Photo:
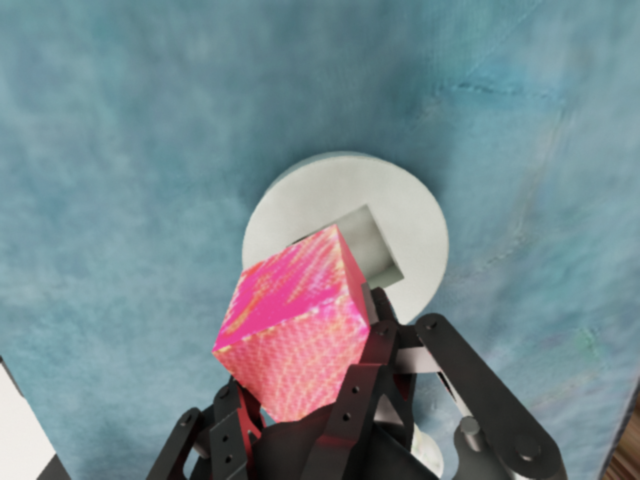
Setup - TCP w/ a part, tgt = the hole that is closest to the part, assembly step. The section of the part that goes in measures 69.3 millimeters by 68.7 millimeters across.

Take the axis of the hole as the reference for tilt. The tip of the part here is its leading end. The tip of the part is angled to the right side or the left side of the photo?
It is angled to the right side.
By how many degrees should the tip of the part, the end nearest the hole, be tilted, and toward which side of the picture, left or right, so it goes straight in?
2° to the left
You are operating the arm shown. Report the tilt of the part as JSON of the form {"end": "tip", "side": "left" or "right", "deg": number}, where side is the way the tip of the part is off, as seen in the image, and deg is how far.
{"end": "tip", "side": "right", "deg": 2}
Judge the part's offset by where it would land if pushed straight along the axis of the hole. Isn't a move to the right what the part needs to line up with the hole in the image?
Yes
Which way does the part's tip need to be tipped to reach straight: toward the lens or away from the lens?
Away from the lens, by 4°.
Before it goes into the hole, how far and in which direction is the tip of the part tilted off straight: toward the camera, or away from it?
4° toward the camera
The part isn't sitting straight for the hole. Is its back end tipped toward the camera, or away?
Away
